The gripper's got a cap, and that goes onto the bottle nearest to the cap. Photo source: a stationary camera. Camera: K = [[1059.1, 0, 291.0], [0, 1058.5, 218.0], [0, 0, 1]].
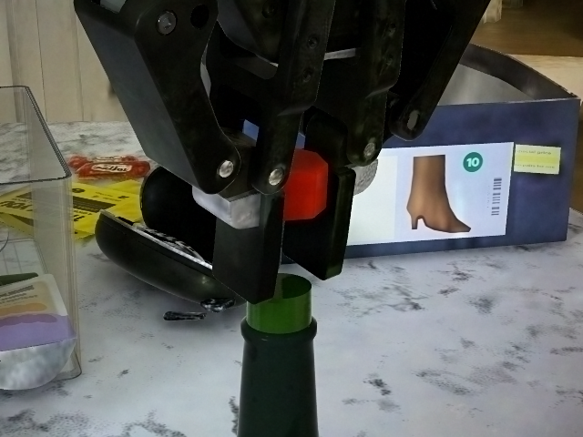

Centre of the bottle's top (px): [279, 285]
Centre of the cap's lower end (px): [284, 204]
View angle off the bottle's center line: 67°
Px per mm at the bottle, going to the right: 3.2
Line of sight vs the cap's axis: 67°
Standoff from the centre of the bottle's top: 27.0 mm
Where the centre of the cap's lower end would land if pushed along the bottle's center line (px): [284, 287]
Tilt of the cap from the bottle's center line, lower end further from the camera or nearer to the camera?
Further
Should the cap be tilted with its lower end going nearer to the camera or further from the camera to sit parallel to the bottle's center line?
Nearer
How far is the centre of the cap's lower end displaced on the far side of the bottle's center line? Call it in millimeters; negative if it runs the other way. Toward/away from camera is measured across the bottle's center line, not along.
-1.3
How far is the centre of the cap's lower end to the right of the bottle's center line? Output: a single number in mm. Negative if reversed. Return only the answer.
+1.7
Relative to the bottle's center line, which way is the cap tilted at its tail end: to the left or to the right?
Right
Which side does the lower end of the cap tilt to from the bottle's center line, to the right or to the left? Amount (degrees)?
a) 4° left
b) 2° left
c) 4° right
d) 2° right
a
